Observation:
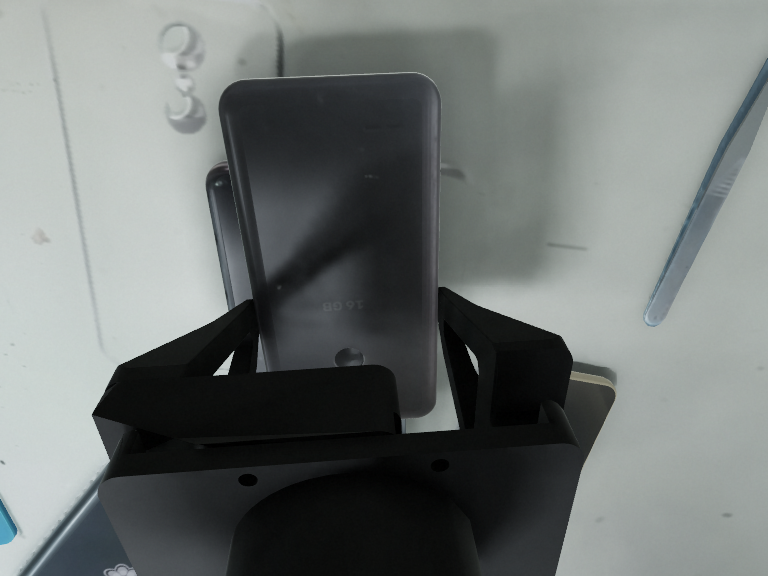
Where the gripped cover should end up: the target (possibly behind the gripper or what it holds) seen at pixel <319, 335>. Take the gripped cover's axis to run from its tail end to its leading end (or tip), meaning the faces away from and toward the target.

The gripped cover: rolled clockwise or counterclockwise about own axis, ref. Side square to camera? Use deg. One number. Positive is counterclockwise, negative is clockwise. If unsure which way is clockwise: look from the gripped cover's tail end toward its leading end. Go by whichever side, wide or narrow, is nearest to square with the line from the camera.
+3
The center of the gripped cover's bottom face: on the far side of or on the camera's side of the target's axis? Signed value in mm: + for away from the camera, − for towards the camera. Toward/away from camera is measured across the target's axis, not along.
-29.9
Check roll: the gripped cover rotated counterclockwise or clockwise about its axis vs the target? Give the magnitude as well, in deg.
0°
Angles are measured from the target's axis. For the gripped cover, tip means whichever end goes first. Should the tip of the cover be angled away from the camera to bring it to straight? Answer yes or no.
yes
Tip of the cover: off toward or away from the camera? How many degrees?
Toward, 4°
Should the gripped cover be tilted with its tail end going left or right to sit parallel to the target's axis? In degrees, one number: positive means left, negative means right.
-1
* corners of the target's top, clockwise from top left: (201, 167), (399, 156), (406, 459), (258, 472)
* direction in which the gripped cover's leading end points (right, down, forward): [-0.07, -0.50, 0.86]
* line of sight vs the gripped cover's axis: 29°
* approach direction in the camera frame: [-0.09, -0.45, 0.89]
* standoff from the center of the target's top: 6.4 mm
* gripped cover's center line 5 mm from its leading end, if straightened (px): (345, 282)
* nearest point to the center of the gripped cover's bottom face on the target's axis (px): (319, 344)
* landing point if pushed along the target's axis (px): (344, 269)
